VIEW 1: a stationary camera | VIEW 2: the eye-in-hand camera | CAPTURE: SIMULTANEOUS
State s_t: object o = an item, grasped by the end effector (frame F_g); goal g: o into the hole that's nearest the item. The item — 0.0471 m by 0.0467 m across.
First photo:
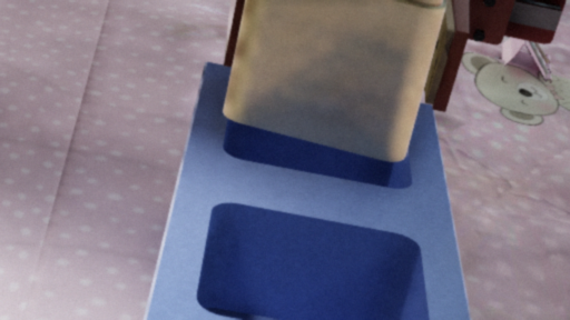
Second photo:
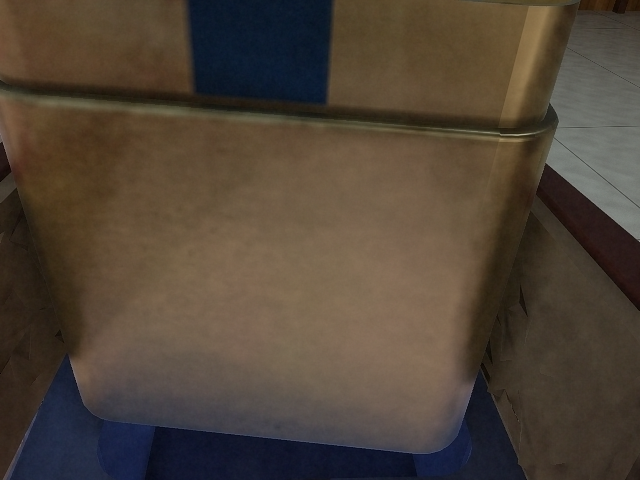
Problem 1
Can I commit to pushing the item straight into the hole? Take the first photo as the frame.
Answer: No. Twist the item 8.5 degrees counterclockwise, as seen from its tail end. Then guide it straight in.

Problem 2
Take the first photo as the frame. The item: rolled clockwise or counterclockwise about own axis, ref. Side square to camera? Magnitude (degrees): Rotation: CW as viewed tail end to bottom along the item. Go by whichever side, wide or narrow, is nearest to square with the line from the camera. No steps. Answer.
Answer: Clockwise, 3.5 degrees

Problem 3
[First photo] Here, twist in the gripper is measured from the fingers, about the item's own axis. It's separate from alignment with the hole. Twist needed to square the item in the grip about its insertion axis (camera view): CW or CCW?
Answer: CCW
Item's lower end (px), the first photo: (323, 109)
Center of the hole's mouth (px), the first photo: (318, 133)
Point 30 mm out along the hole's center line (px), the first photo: (342, 29)
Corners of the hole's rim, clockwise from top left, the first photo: (234, 82), (403, 114), (413, 192), (221, 155)
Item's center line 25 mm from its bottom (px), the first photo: (344, 21)
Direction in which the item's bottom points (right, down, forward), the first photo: [-0.20, 0.89, 0.41]
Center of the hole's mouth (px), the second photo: (287, 338)
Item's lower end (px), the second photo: (288, 304)
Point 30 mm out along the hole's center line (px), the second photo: (293, 168)
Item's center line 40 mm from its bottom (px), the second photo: (295, 32)
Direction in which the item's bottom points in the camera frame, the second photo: [-0.05, 0.81, 0.59]
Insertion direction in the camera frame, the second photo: [-0.06, 0.82, 0.57]
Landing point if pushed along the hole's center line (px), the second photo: (287, 338)
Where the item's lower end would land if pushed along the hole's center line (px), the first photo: (318, 133)
